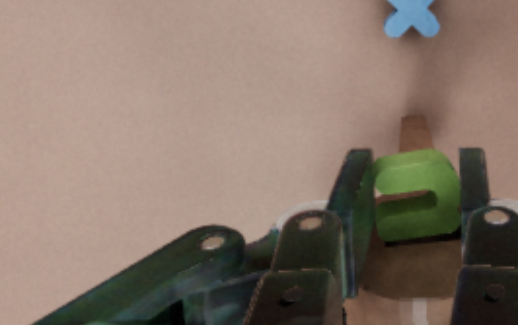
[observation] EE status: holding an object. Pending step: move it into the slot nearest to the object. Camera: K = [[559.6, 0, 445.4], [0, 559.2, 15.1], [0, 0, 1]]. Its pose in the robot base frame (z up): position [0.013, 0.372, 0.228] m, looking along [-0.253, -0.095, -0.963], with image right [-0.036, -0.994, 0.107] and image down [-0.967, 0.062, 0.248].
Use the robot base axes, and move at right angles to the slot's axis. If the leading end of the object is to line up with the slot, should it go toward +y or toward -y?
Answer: -y

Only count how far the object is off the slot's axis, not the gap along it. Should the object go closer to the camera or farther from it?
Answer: Farther

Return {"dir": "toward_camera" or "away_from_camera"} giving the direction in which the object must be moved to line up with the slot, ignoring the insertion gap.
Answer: {"dir": "away_from_camera"}

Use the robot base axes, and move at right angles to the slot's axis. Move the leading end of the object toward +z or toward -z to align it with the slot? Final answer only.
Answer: -z

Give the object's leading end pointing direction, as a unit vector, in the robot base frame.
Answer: [-1.00, -0.03, 0.03]

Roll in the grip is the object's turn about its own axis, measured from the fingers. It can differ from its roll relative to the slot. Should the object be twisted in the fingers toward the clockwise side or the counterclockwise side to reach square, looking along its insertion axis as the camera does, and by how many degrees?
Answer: the clockwise side, 13 degrees

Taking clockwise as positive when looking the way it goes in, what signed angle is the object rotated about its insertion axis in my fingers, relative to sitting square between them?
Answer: -13°

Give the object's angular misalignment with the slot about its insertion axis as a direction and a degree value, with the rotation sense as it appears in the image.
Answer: anticlockwise 8 deg

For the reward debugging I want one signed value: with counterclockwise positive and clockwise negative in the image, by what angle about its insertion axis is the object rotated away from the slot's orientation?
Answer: 8°

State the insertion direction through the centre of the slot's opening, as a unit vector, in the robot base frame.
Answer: [-1.00, 0.00, 0.00]

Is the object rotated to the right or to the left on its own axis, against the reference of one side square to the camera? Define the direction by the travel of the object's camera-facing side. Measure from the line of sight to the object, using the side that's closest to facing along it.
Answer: right

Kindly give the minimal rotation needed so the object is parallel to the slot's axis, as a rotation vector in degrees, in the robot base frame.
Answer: [0, -1, -2]

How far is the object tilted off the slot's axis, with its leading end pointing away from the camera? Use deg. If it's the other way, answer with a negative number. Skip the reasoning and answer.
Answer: -1

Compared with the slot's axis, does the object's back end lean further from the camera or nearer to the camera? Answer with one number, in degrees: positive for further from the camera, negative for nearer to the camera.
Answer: 1
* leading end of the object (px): (420, 230)
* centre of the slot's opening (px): (426, 233)
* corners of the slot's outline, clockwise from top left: (383, 227), (466, 219), (470, 238), (382, 247)
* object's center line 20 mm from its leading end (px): (414, 167)
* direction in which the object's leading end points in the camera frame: [0.07, 0.97, 0.23]
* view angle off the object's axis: 56°
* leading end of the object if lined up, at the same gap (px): (425, 226)
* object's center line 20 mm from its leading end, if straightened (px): (417, 168)
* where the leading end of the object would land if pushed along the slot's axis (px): (420, 237)
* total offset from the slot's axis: 2.3 mm
